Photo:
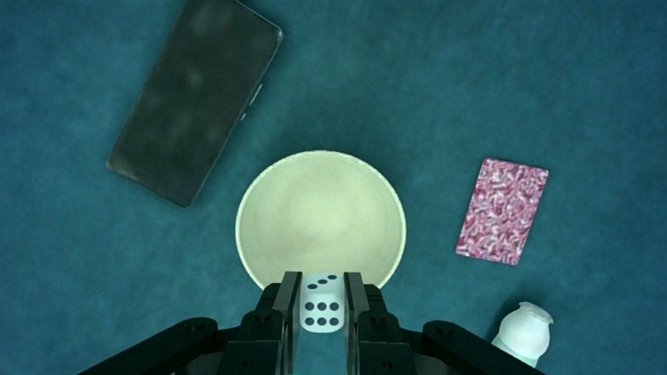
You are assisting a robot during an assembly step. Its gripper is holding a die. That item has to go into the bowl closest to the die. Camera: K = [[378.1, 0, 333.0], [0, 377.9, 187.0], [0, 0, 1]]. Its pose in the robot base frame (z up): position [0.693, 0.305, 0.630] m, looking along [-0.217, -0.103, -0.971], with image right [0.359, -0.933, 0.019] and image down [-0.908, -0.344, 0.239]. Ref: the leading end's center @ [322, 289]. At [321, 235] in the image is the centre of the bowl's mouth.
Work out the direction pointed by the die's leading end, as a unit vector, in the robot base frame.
[0.01, 0.02, -1.00]
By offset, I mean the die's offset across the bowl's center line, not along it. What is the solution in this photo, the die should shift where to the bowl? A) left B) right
A
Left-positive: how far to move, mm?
2 mm
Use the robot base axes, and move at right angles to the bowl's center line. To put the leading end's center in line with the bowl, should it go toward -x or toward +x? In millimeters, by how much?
-x, 12 mm
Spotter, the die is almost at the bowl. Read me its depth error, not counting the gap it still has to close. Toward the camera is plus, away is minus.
+12 mm
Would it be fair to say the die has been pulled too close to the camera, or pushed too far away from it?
pulled
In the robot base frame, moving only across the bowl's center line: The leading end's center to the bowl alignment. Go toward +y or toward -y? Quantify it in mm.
-y, 3 mm
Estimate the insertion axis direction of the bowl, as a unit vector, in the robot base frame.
[0.00, 0.00, -1.00]
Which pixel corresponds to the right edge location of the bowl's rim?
[402, 237]
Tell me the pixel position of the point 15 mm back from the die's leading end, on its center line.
[322, 309]
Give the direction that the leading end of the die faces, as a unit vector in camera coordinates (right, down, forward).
[-0.03, -0.26, 0.97]
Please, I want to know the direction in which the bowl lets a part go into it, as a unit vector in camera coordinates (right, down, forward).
[-0.02, -0.24, 0.97]
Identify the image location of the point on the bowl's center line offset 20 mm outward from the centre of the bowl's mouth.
[320, 246]
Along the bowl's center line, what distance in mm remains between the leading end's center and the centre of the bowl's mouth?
95 mm
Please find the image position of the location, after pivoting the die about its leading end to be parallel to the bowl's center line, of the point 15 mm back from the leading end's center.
[322, 309]
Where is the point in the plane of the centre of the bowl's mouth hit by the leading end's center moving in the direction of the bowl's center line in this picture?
[323, 218]
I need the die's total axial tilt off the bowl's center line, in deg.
1.2°
